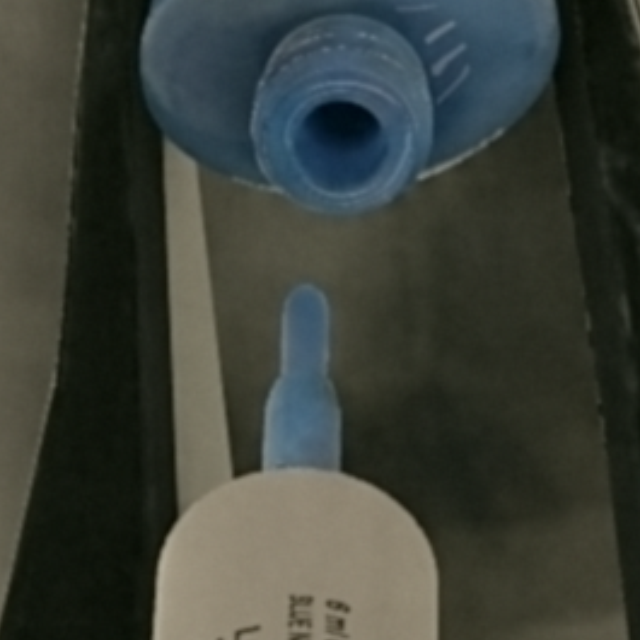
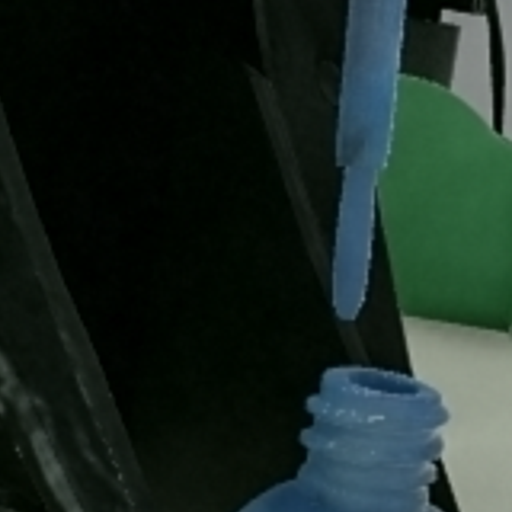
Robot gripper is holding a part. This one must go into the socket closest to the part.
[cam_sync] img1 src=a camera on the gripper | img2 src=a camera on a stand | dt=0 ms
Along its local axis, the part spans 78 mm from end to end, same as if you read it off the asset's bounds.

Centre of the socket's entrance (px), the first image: (340, 145)
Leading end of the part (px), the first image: (306, 293)
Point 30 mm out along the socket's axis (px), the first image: (331, 328)
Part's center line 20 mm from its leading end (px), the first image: (301, 450)
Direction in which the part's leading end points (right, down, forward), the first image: [0.04, -0.56, 0.83]
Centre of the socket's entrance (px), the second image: (383, 383)
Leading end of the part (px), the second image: (345, 318)
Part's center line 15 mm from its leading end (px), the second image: (362, 151)
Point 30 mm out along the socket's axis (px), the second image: (448, 28)
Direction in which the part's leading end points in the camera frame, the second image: [-0.11, 0.96, 0.28]
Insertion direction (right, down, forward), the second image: [-0.18, 0.92, 0.34]
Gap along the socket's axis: 3.3 mm
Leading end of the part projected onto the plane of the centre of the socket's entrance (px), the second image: (340, 352)
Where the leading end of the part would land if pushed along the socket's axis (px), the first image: (307, 273)

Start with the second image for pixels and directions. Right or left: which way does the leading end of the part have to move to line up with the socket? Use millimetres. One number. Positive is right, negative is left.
4.3

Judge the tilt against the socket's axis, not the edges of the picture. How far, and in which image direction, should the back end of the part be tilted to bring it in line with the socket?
4.2° to the right

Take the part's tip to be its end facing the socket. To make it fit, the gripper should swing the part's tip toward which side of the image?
Left

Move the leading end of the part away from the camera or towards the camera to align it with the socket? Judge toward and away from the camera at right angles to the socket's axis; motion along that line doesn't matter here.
Towards

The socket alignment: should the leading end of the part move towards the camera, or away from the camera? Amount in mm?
9.1 mm towards

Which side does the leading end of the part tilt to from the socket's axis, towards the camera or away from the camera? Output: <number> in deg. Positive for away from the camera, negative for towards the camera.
-4.2
